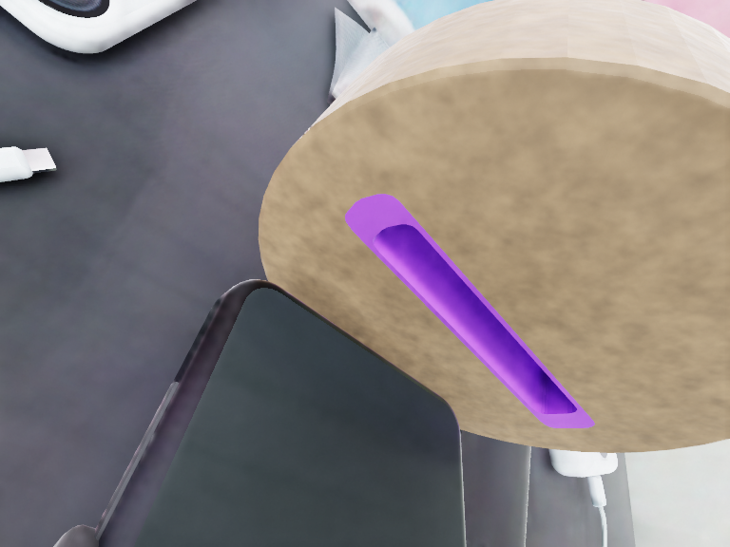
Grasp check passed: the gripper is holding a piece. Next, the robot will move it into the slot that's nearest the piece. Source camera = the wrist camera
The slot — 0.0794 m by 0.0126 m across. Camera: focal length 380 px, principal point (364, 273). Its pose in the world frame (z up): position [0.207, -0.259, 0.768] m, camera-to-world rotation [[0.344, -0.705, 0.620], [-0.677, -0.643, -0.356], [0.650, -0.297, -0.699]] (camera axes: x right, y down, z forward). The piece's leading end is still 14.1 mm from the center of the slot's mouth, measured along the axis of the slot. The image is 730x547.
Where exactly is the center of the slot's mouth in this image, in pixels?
(484, 334)

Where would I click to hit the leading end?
(361, 351)

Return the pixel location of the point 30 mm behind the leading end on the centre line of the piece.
(341, 478)

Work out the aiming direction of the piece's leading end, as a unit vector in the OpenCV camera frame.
[0.12, -0.71, 0.69]

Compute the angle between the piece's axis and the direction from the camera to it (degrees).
58 degrees

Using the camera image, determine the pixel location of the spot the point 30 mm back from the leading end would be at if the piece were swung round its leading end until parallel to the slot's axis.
(310, 471)

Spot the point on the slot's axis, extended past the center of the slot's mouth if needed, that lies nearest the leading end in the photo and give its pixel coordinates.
(475, 383)

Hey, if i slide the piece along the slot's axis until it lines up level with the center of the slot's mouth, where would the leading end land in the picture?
(378, 309)

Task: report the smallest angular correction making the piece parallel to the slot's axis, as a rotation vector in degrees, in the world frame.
[0, -11, -7]

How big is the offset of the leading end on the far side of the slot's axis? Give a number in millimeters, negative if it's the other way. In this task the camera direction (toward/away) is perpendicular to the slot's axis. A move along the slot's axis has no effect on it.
4

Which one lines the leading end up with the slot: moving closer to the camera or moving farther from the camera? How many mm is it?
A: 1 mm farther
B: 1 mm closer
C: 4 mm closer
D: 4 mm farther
C

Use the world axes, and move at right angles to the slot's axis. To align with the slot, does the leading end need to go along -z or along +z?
+z

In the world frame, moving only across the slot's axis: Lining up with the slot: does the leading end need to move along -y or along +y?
-y

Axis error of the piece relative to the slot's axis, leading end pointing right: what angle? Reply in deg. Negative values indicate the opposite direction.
-13

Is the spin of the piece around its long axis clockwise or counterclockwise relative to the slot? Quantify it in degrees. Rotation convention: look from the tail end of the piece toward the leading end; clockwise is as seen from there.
0 degrees

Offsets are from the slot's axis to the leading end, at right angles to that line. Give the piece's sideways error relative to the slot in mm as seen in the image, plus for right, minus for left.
-29 mm

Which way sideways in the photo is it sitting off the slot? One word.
left

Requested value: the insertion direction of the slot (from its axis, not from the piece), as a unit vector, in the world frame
[1.00, 0.00, 0.00]

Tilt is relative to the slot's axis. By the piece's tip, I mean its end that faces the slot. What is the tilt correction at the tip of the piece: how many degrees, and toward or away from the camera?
3° toward the camera

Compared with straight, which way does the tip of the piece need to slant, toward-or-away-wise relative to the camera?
Toward the camera

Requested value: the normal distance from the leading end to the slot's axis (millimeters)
29 mm
